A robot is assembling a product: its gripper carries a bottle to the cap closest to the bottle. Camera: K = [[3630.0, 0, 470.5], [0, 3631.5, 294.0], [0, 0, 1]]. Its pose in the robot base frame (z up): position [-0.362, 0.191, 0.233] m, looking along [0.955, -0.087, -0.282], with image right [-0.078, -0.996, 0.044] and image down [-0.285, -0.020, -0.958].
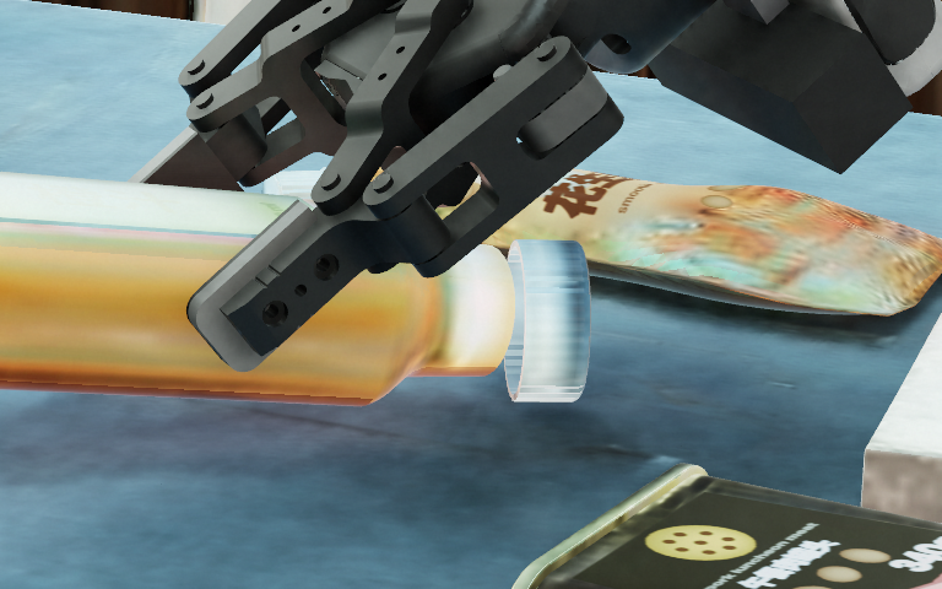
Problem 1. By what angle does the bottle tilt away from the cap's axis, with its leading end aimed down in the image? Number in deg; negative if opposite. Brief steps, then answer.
Leading end at (483, 310)
50 mm back along its center line: (303, 299)
If it were straight, that would be at (283, 308)
The difference has a component of 9.5 px up in the image
At about 4.07 px/mm, that's 9.5 / 4.07 = 2.3 mm
Its back end leans asin(2.3 / 50) = 3° that way, so its leading end points down in the image
=> +3

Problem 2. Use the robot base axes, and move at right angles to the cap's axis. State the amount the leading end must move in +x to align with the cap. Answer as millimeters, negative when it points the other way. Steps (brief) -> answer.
Move down in the image ≈ 2.3 mm, along [-0.29, -0.01, -0.96]
Move away from the camera ≈ -2.1 mm, along [0.96, 0.04, -0.29]
x: 2.3 × -0.29 + -2.1 × 0.96 = -2.7 mm
=> -2.7

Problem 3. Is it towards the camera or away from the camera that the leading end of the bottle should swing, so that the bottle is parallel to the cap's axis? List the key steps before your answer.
If it were straight, the bottle would be seen about 82° from end-on
It's seen about 62° from end-on
Its back end leans 82 - 62 = 20° towards the camera, so its leading end points away from the camera
=> towards

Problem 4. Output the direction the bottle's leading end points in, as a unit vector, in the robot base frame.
[0.36, -0.92, -0.15]

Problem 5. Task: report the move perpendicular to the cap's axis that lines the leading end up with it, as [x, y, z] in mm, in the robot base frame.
[-2.7, -0.1, -1.6]
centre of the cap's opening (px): (514, 320)
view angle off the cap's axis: 82°
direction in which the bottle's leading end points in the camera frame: [0.88, 0.06, 0.47]
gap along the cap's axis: 7.5 mm
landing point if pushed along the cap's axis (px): (512, 311)
